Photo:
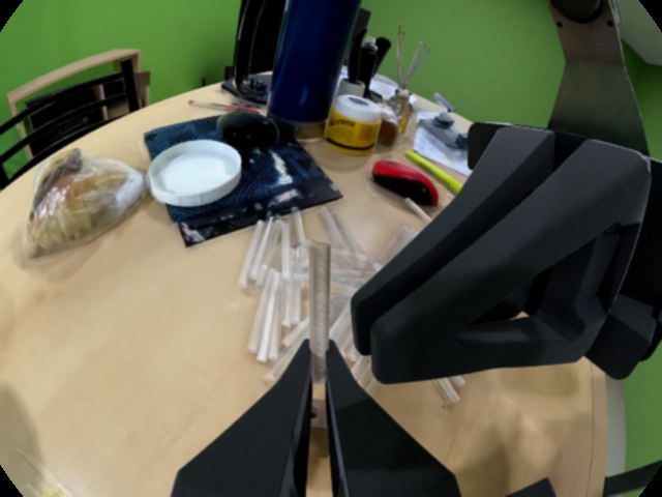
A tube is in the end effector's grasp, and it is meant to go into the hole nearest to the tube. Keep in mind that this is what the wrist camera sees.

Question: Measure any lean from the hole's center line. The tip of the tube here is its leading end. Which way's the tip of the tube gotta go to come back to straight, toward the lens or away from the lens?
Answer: Away
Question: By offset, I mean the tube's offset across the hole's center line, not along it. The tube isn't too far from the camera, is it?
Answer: No, it isn't.
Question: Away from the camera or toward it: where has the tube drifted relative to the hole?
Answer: Toward it
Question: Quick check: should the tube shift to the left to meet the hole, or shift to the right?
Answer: It should shift to the left.
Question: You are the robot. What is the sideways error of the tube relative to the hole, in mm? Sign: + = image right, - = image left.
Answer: +2.8 mm
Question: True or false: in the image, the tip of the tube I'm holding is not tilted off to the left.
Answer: True
